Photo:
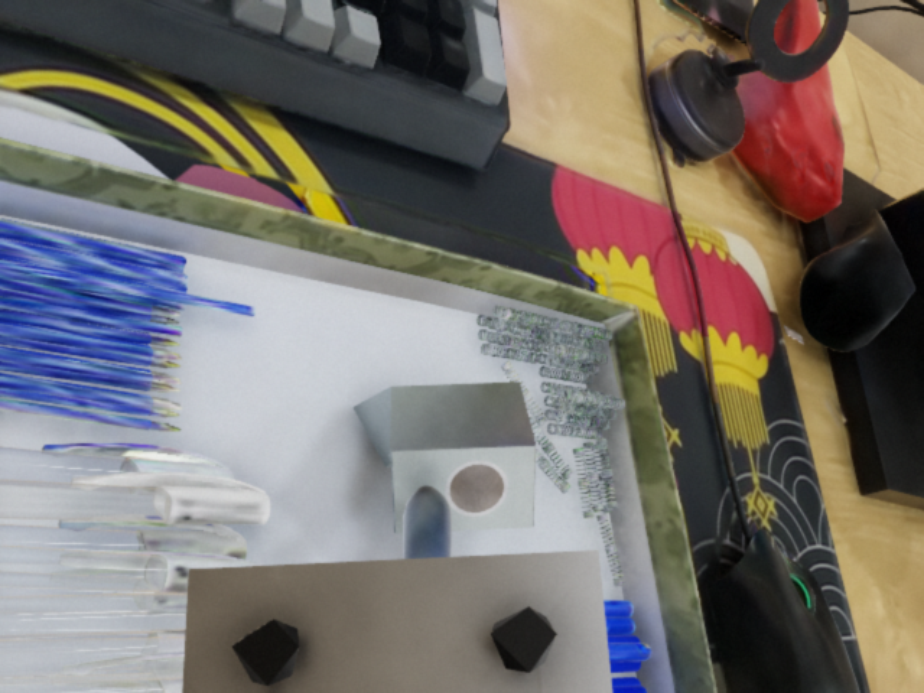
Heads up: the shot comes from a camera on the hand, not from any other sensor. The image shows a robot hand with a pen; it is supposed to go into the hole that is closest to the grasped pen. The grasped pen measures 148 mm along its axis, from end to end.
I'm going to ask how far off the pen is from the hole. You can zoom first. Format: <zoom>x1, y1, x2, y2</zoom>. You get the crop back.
<zoom>290, 370, 570, 650</zoom>
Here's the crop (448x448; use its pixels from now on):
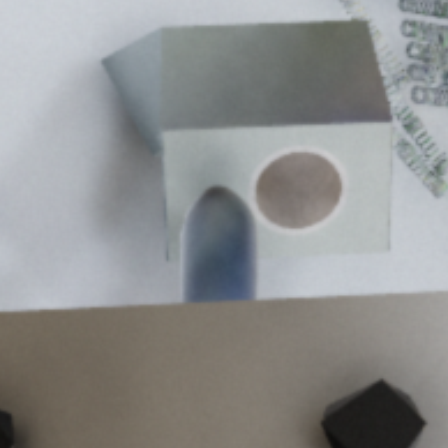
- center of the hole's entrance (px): [298, 190]
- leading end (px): [218, 201]
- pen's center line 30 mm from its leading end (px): [219, 293]
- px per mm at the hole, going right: 5.6
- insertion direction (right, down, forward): [-0.06, -0.42, 0.91]
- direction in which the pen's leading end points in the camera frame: [-0.04, -0.33, 0.94]
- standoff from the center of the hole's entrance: 3.3 mm
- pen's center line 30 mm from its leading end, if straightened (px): [223, 307]
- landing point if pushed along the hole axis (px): [217, 191]
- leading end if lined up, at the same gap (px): [299, 201]
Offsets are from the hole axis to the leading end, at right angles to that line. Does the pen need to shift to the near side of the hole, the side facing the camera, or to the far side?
far
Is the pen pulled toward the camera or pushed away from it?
pulled
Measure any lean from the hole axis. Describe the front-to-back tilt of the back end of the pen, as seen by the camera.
Leaning toward the camera
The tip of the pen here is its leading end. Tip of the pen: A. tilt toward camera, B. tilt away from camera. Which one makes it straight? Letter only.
A
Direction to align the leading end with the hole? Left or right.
right
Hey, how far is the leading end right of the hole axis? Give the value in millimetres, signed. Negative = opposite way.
-14.3
